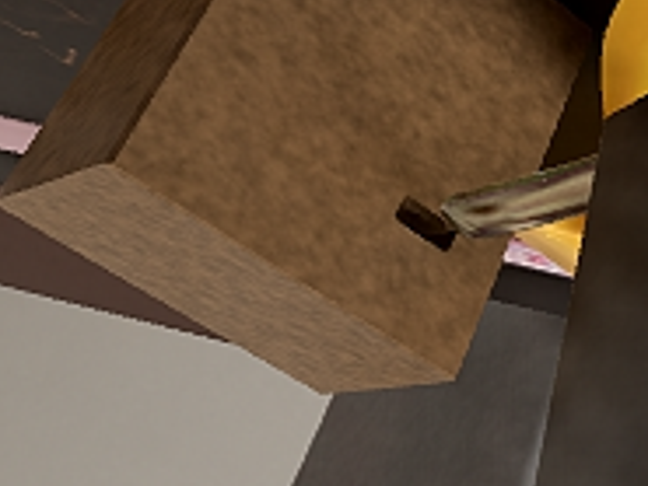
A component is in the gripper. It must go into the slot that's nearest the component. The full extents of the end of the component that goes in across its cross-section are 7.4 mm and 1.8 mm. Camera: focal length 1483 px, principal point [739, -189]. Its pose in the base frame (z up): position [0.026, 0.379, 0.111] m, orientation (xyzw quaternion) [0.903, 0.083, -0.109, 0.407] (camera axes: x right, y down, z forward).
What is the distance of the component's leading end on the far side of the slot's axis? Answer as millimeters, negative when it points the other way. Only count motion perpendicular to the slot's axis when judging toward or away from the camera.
1.7

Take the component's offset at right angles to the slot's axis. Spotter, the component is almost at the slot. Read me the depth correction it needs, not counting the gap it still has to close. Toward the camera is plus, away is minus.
+1.7 mm

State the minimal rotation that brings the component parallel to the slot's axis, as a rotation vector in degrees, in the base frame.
[1, -1, 1]

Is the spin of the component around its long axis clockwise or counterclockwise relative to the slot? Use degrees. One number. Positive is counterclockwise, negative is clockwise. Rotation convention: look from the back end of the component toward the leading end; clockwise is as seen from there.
-12

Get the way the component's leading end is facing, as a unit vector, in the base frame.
[-0.70, -0.71, 0.02]

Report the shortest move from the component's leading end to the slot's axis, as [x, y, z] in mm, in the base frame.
[-1.1, 1.0, 0.8]
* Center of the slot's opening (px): [426, 224]
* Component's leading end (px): [452, 221]
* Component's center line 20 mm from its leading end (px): [556, 196]
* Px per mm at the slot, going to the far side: 6.8
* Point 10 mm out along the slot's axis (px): [474, 213]
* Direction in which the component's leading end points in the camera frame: [-0.72, 0.31, 0.61]
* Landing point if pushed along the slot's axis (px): [438, 224]
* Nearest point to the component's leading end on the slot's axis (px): [440, 221]
